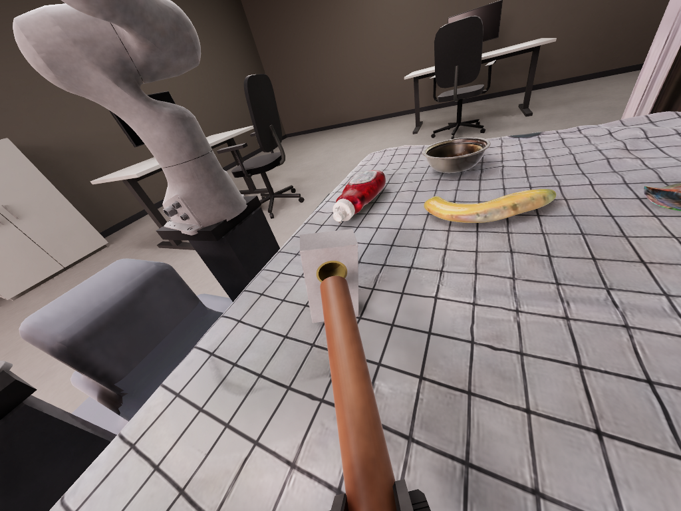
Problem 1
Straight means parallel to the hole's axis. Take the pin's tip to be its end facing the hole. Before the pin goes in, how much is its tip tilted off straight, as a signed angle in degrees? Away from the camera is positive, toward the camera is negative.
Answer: -7°
